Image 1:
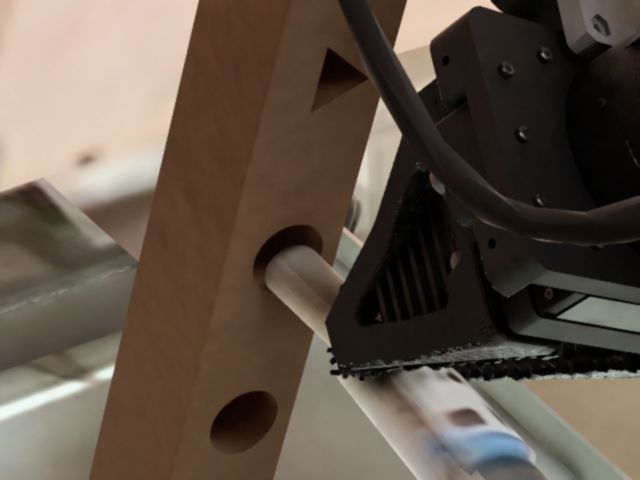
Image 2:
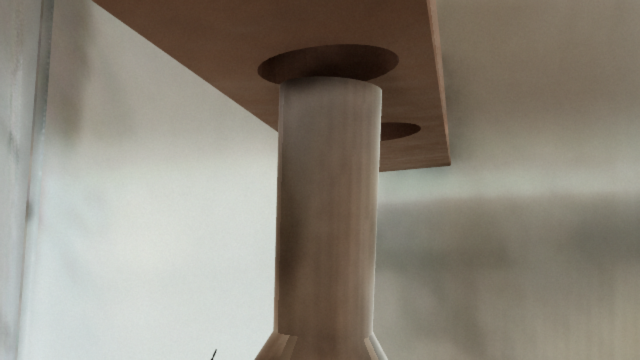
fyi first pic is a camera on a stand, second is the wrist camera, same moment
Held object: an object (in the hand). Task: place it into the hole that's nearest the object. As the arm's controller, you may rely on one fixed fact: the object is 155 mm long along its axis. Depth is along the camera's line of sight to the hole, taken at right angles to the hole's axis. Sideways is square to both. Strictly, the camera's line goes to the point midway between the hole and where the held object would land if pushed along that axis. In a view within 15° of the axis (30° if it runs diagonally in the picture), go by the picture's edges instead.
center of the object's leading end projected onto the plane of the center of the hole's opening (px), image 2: (329, 70)
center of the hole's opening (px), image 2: (328, 67)
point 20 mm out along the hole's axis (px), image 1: (327, 294)
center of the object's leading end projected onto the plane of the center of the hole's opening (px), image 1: (286, 263)
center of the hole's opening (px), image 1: (288, 258)
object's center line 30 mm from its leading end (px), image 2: (318, 271)
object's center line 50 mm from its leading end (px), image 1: (377, 363)
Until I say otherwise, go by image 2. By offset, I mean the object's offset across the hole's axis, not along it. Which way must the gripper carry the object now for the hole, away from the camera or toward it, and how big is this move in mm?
Toward the camera, 1.8 mm.
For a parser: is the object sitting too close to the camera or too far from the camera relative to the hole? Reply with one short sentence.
It is too far from the camera.
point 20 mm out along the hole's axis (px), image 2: (335, 190)
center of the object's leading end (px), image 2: (330, 87)
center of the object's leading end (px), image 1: (291, 268)
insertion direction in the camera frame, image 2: [-0.06, -0.99, 0.14]
